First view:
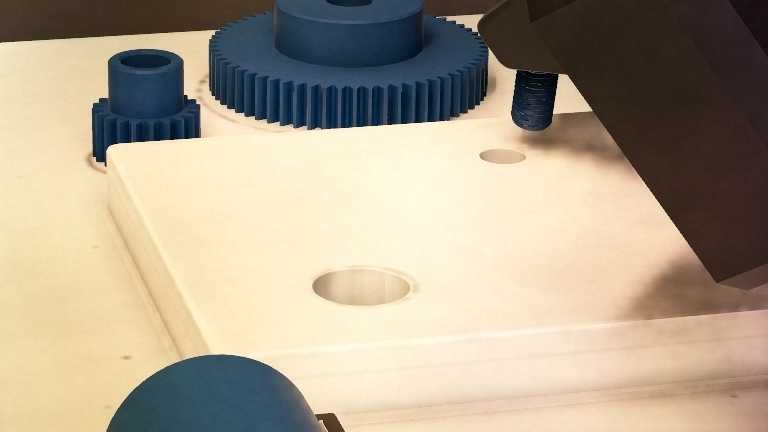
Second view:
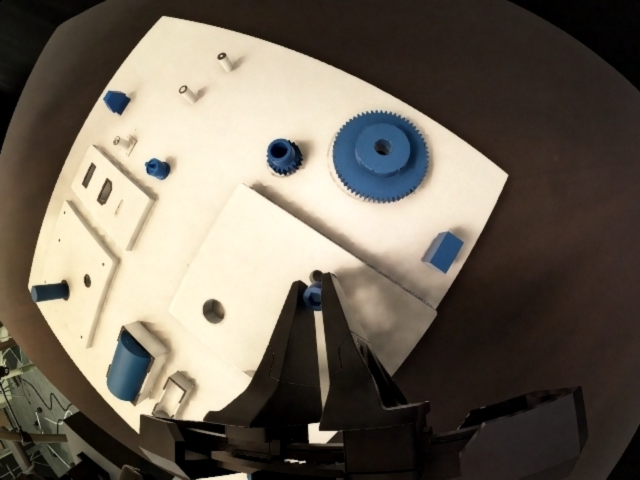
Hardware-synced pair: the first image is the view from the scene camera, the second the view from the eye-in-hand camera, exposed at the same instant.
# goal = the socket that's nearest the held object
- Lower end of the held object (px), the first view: x=531, y=118
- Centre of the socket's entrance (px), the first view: x=502, y=155
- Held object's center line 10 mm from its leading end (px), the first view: x=537, y=77
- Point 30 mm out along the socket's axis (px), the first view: x=508, y=8
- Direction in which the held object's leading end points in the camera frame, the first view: [-0.08, 0.78, 0.63]
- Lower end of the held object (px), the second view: x=330, y=279
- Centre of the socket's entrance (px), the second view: x=316, y=277
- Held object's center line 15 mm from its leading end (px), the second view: x=322, y=289
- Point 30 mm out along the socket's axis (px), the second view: x=310, y=283
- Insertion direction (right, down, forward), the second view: [0.10, 0.04, 0.99]
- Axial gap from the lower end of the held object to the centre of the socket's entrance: 5.8 mm
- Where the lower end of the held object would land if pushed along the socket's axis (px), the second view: x=330, y=278
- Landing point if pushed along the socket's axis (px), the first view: x=530, y=146
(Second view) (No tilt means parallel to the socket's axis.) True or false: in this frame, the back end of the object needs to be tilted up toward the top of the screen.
True
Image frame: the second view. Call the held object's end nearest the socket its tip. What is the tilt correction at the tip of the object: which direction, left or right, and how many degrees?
Left, 11°
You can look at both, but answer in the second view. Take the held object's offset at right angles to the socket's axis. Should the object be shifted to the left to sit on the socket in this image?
Yes
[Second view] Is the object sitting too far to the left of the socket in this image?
No
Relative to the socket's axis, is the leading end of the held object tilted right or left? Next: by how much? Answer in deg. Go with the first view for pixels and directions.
4° left
